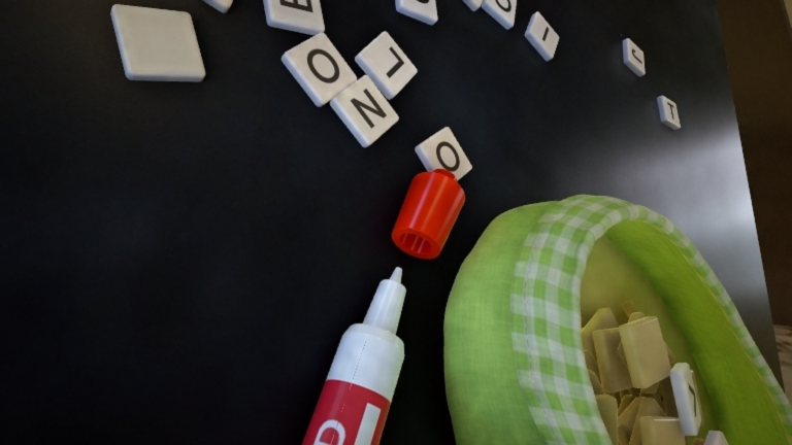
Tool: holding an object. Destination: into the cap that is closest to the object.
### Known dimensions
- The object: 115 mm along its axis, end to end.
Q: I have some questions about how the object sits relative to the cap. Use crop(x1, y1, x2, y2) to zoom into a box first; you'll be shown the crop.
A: crop(340, 220, 510, 390)
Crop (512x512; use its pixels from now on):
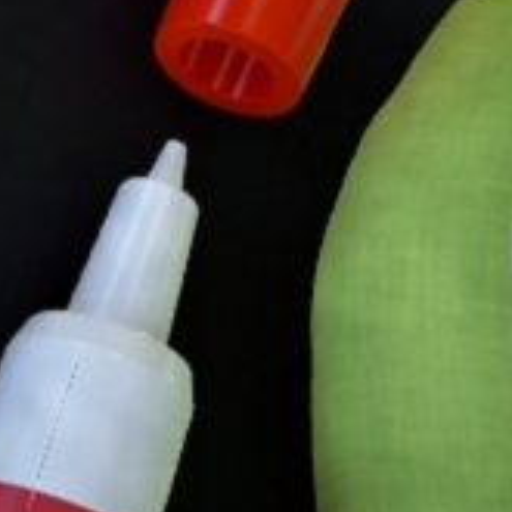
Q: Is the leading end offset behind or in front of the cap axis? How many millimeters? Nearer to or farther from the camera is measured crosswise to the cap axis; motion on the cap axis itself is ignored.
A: 2 mm behind
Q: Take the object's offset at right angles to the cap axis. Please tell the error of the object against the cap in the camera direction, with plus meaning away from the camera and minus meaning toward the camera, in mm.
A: +2 mm
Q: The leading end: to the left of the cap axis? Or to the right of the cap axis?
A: left
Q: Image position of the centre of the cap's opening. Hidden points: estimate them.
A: x=226, y=71
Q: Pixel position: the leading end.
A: x=177, y=144
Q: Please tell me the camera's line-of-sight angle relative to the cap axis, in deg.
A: 60.2
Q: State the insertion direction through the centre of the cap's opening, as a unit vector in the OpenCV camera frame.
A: [0.36, -0.77, 0.52]
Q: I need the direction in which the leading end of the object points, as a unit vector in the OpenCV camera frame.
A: [0.29, -0.80, 0.52]
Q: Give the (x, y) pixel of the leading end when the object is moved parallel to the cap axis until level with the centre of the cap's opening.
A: x=208, y=72
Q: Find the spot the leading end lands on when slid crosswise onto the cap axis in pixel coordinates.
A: x=195, y=143
